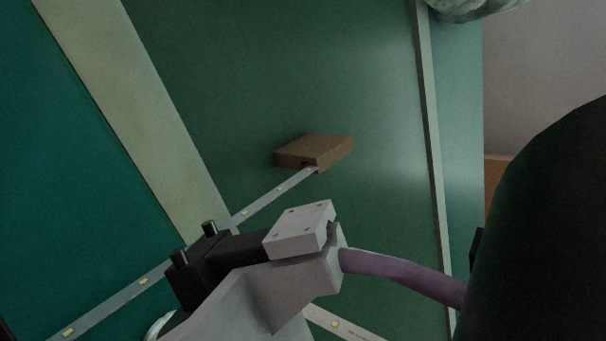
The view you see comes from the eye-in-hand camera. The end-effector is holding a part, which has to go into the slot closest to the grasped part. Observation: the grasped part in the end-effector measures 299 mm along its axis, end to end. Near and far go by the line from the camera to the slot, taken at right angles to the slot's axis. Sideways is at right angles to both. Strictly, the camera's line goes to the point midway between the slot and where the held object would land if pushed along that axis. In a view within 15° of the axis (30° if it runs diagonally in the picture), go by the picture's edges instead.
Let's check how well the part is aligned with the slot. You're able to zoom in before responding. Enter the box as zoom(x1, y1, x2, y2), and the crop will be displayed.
zoom(270, 110, 370, 210)
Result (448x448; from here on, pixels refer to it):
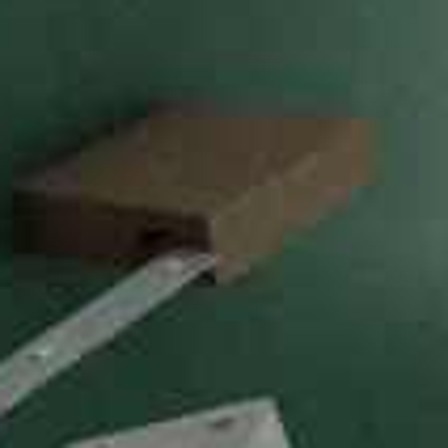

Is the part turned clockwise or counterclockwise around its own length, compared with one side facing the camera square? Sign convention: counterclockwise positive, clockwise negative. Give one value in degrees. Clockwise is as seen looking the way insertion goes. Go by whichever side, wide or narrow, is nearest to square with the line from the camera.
-32

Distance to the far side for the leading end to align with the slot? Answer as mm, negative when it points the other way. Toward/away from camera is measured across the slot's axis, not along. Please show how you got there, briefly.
Leading end at (196, 254), slot at (164, 241)
Gap along the axis ≈ 0.2 mm
Pushed straight in, it lands at (197, 253)
Its miss has a component of 21.7 px to the near side
Scale that way ≈ 4.04 px/mm
Offset = 21.7 / 4.04 = 5.4 mm
Final answer: 5.4

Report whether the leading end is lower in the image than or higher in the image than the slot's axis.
Lower

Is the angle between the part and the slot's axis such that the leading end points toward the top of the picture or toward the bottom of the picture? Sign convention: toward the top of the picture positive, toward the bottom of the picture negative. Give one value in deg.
-1

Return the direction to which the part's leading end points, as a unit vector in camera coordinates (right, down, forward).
[0.62, -0.38, 0.68]

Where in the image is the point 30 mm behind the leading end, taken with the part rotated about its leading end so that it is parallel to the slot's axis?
(84, 325)

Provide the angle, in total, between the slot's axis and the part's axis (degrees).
1 degree
